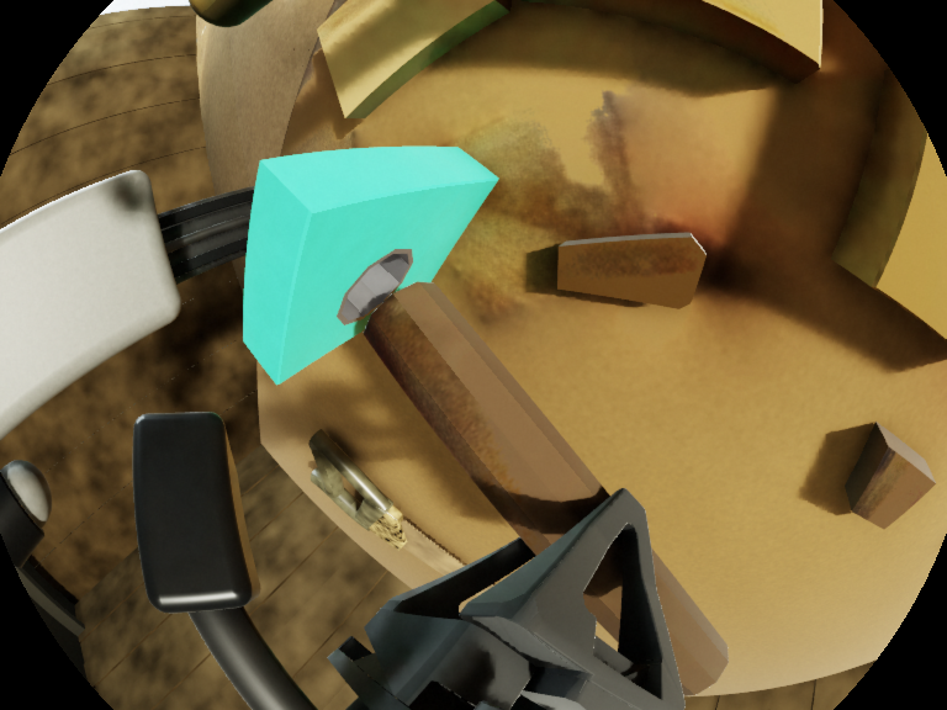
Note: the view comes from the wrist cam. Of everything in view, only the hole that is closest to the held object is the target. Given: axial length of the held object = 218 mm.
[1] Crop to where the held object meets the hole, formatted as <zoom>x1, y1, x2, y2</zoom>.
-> <zoom>250, 230, 650, 630</zoom>
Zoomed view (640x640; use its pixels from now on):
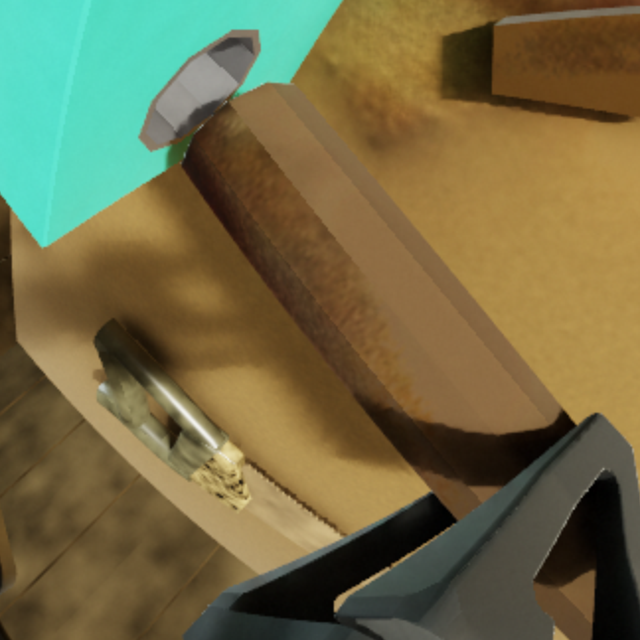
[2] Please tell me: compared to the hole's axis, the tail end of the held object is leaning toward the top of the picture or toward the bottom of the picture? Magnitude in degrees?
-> 7 deg down
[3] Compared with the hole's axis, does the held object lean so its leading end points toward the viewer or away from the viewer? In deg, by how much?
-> 10 deg away
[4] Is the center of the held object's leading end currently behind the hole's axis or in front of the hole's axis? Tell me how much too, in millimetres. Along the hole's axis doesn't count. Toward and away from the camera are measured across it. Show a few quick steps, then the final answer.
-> Leading end at (240,130), hole at (202,91)
Gap along the axis ≈ 14.3 mm
Pushed straight in, it lands at (203,93)
Its miss has a component of 2.3 px away from the viewer
Scale that way ≈ 1.38 px/mm
Offset = 2.3 / 1.38 = 1.7 mm
=> 1.7 mm behind
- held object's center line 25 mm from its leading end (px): (299,207)
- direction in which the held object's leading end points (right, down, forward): [-0.62, -0.76, 0.21]
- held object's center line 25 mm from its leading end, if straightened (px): (311,200)
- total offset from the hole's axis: 1.7 mm
